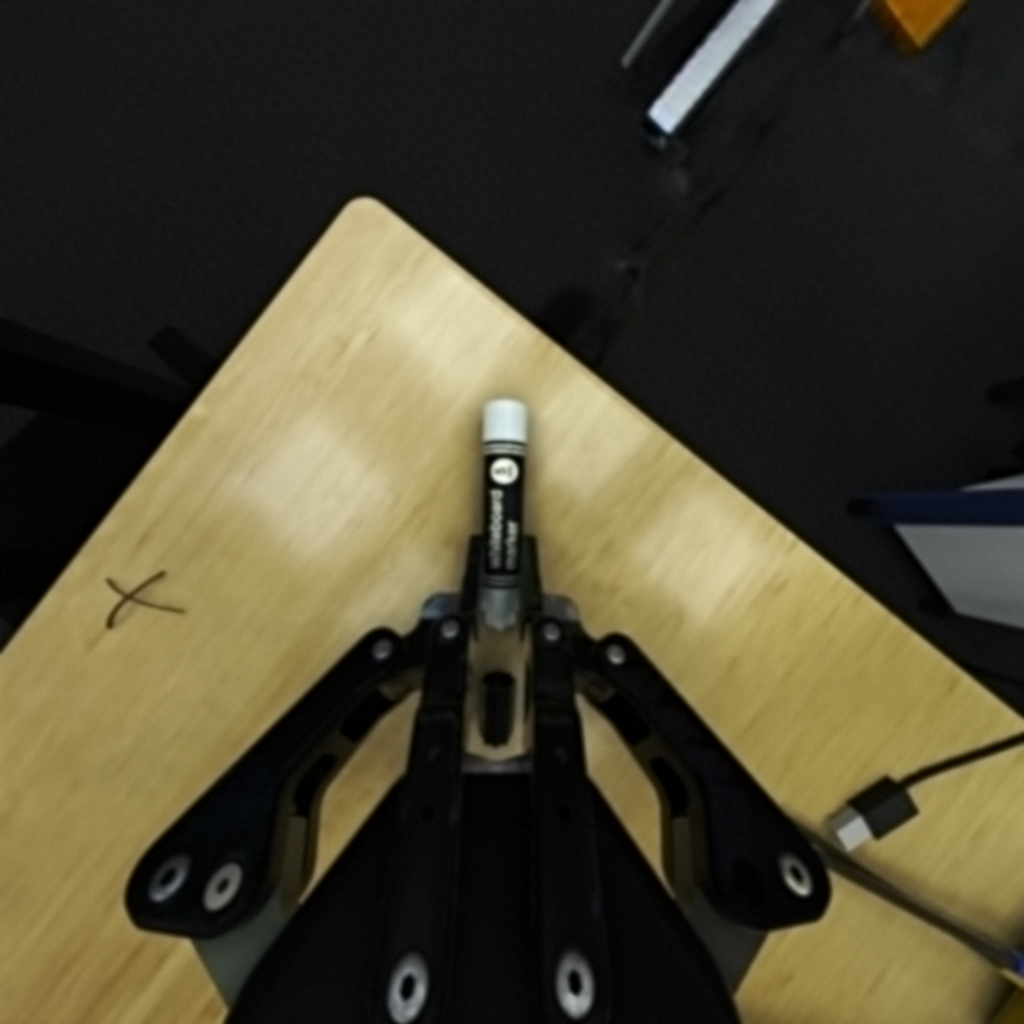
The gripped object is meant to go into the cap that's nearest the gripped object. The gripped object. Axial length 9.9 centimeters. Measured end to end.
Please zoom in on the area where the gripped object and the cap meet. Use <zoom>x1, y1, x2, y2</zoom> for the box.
<zoom>360, 490, 590, 720</zoom>
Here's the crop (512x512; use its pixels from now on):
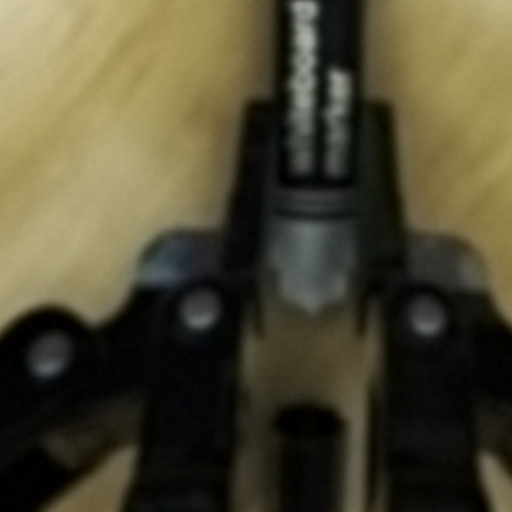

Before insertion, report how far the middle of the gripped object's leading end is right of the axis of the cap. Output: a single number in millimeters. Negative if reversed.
0

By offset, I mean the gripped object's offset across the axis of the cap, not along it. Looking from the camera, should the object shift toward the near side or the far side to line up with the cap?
Far side

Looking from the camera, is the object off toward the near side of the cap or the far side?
Near side
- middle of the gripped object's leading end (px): [311, 312]
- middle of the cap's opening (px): [307, 422]
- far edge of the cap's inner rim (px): [308, 403]
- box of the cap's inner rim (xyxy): [274, 403, 340, 442]
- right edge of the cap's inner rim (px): [340, 422]
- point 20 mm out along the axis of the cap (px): [311, 325]
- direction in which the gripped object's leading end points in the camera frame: [-0.03, 1.00, 0.03]
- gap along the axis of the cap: 23 mm
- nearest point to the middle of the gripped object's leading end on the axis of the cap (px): [311, 309]
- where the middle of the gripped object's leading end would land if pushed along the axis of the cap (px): [307, 426]
